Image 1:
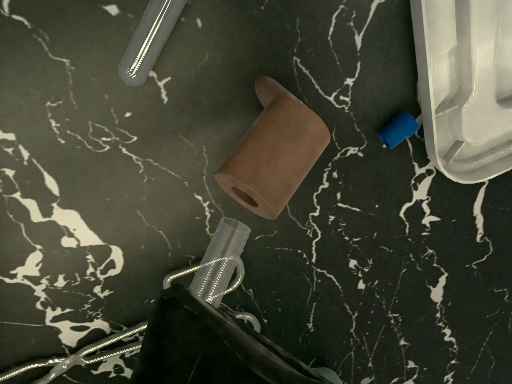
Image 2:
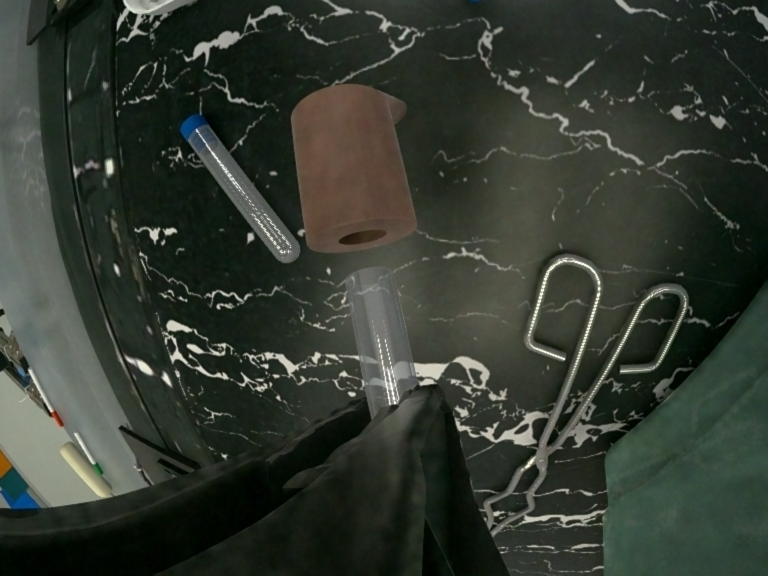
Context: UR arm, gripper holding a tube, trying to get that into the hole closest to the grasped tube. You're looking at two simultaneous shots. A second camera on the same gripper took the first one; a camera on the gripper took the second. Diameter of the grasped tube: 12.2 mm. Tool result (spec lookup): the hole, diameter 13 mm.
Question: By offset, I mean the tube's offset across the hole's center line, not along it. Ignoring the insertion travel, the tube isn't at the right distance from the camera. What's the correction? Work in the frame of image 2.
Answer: Move it farther from the camera.
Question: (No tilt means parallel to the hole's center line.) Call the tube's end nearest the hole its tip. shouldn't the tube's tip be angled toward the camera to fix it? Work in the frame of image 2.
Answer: yes
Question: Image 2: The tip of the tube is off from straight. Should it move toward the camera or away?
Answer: toward
